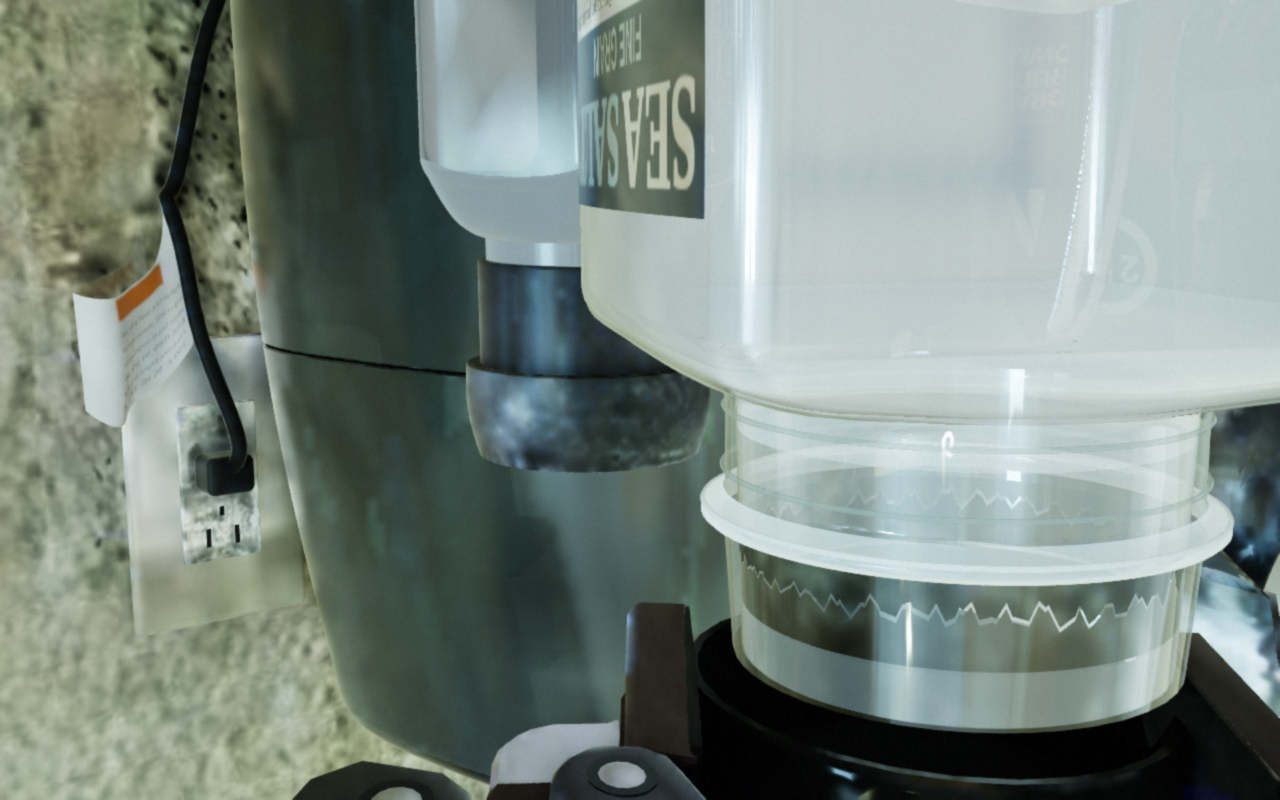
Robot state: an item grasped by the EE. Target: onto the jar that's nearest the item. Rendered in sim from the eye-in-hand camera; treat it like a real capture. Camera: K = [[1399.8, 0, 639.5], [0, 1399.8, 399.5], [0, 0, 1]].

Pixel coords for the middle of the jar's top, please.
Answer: (951, 647)
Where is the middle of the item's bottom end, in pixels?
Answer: (928, 677)
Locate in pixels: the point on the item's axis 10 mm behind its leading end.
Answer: (920, 761)
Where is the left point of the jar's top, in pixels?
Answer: (732, 632)
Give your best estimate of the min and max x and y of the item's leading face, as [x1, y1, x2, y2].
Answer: [683, 599, 1192, 787]
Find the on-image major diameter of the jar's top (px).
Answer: 455
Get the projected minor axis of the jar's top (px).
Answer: 146
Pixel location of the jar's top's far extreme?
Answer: (952, 584)
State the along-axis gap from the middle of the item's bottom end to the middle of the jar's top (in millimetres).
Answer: 3.3
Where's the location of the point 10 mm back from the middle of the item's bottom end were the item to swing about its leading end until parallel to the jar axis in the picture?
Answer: (926, 762)
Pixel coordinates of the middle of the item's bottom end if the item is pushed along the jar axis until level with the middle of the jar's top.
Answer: (929, 648)
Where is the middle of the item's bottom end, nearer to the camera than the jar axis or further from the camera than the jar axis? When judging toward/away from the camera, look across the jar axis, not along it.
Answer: nearer
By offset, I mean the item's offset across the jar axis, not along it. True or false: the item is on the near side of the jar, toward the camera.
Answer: True
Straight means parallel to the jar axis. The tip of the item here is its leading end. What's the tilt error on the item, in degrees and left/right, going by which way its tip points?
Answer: 4° right
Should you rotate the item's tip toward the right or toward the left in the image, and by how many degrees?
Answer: Toward the left, 4°
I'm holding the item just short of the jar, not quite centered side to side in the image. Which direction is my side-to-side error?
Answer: Leftward.
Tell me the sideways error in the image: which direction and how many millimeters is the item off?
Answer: Left, 2.4 mm
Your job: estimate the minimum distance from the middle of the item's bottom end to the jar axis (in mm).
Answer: 2.6
